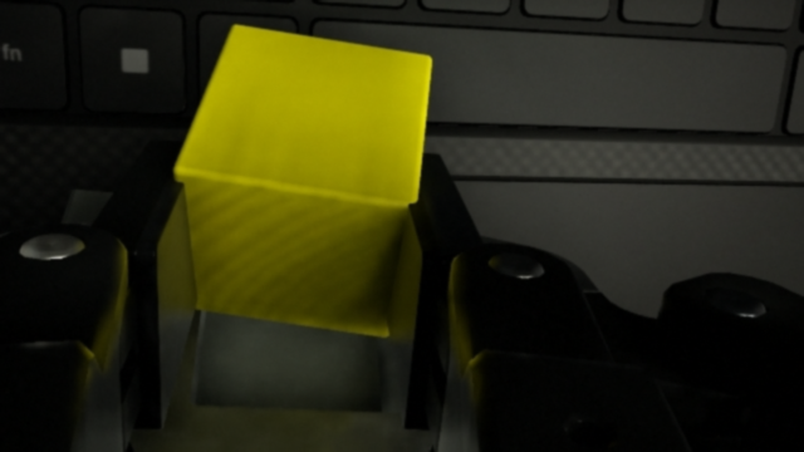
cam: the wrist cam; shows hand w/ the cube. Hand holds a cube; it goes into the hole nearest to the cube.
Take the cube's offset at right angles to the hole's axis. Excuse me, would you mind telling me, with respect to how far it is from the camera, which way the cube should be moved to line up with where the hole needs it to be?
Nearer the camera

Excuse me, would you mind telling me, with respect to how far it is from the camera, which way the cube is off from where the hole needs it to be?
Too far from the camera

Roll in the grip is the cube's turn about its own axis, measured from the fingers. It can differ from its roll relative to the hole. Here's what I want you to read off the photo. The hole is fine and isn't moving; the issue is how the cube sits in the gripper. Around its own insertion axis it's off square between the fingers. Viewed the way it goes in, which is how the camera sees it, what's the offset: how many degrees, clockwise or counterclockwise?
8 degrees clockwise

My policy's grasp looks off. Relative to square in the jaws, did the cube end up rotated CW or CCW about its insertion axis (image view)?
CW

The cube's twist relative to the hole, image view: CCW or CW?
CW

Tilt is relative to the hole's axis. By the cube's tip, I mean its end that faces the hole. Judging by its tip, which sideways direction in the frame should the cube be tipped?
Left

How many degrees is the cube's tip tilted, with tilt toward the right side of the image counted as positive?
4°

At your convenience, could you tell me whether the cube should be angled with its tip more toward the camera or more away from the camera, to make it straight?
Toward
